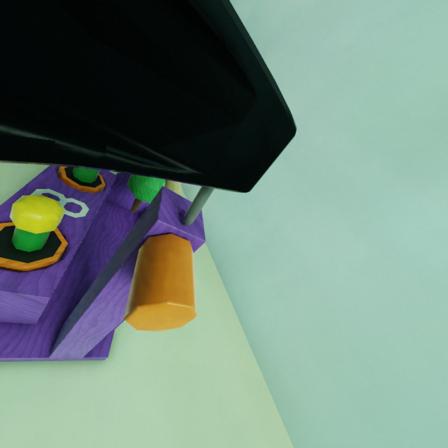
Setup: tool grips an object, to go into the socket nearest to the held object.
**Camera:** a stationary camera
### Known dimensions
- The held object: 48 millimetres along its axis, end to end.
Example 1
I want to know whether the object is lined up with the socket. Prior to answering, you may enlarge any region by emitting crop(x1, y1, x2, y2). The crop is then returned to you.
crop(140, 160, 240, 260)
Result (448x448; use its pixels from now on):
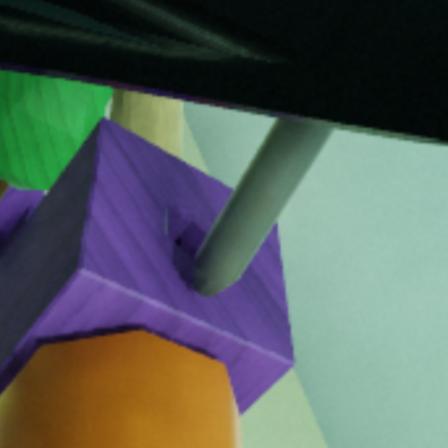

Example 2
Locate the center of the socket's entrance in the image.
(196, 235)

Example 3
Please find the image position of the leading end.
(202, 290)

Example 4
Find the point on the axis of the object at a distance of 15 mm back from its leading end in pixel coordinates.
(280, 164)

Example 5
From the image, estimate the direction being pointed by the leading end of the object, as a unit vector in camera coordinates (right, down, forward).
[-0.53, 0.68, 0.50]

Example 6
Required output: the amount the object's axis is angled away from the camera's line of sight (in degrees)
52.6°

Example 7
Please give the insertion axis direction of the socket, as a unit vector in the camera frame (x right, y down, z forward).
[-0.66, 0.62, 0.43]

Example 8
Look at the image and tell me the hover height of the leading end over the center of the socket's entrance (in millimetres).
0.6 mm

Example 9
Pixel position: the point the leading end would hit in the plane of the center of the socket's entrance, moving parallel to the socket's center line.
(198, 294)

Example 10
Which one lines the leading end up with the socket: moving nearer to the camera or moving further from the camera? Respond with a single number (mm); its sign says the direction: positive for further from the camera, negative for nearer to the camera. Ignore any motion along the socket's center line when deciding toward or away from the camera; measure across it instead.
+7.6

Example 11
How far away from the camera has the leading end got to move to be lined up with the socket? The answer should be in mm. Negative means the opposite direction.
+7.6

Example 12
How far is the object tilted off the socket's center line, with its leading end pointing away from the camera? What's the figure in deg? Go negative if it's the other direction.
+3.6

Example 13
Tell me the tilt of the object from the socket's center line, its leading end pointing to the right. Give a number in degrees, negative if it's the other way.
+8.6
